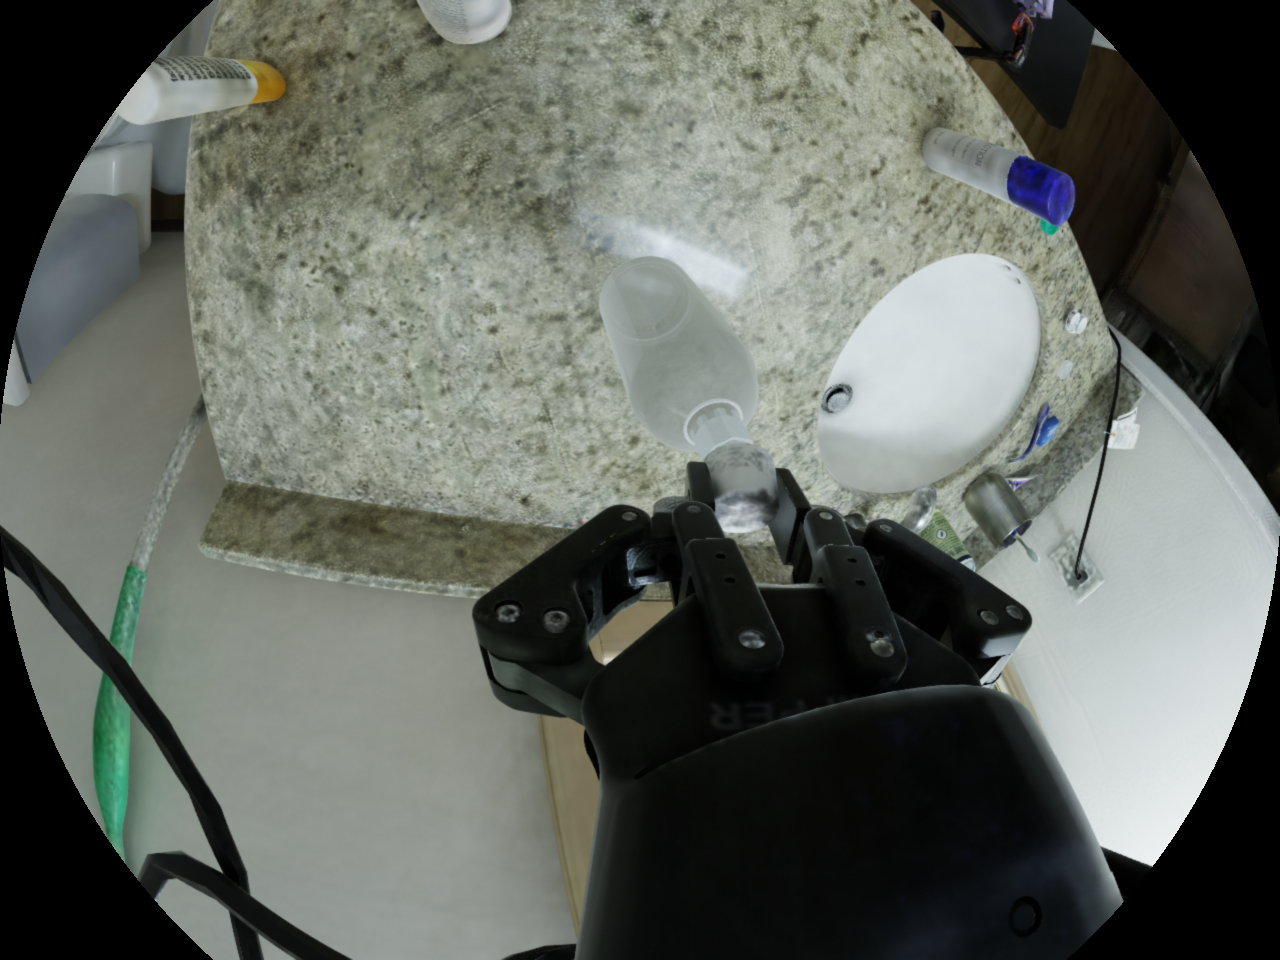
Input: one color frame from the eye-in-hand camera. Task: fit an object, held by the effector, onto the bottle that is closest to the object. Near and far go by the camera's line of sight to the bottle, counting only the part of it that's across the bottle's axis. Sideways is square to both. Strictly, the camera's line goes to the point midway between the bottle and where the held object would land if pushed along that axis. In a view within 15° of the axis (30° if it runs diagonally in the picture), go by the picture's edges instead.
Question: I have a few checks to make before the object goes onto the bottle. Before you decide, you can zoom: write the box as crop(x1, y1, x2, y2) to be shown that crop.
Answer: crop(660, 390, 820, 550)
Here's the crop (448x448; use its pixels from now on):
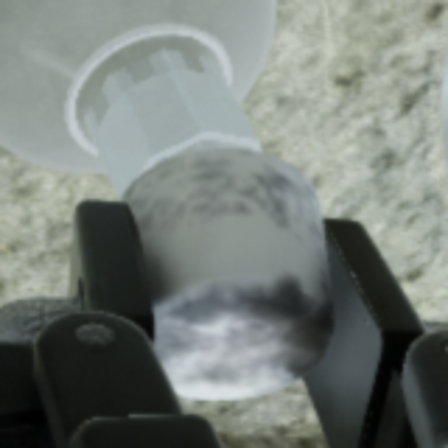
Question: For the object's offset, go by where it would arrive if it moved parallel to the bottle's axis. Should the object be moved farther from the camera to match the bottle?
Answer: Yes
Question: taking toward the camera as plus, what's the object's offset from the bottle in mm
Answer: +2.6 mm
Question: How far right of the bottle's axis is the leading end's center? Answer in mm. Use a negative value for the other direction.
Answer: 1.0
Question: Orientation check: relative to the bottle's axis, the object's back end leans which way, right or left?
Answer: Left
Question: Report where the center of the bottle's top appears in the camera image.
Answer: [197, 191]
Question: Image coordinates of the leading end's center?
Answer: [218, 216]
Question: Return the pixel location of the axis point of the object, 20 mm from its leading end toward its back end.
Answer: [227, 337]
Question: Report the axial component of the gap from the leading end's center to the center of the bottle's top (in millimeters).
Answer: 8.1 mm
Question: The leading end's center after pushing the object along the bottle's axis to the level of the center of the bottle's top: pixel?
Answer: [198, 177]
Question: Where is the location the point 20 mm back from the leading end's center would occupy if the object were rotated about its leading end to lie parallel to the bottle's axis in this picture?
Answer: [271, 324]
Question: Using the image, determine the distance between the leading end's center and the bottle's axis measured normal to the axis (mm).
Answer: 2.8 mm
